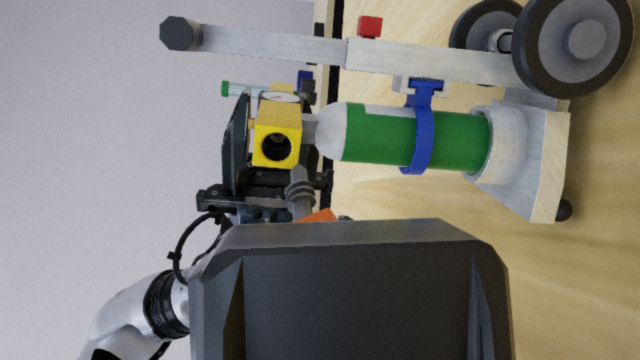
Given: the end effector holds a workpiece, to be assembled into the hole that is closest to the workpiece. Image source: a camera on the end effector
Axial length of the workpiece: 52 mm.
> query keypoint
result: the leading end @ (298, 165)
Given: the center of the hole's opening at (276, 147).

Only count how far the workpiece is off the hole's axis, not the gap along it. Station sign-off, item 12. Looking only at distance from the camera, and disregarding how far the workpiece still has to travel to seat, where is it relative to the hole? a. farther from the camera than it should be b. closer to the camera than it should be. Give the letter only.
a
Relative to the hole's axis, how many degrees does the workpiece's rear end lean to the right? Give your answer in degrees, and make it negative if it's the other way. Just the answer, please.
1
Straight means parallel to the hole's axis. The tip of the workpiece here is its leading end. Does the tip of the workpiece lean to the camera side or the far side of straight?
It leans to the camera side, by 15°.
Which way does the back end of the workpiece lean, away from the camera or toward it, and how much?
Away from the camera, 15 degrees.
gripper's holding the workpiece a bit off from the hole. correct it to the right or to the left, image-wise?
to the left
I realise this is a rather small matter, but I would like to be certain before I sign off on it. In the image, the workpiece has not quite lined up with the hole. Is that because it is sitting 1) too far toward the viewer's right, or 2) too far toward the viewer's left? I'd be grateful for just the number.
1
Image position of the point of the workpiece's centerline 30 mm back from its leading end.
(301, 214)
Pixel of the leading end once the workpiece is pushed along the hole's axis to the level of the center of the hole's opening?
(298, 163)
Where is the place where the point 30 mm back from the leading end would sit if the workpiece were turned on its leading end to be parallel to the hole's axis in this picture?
(300, 197)
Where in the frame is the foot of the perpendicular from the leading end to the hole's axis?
(276, 150)
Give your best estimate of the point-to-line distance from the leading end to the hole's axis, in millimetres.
11.8 mm
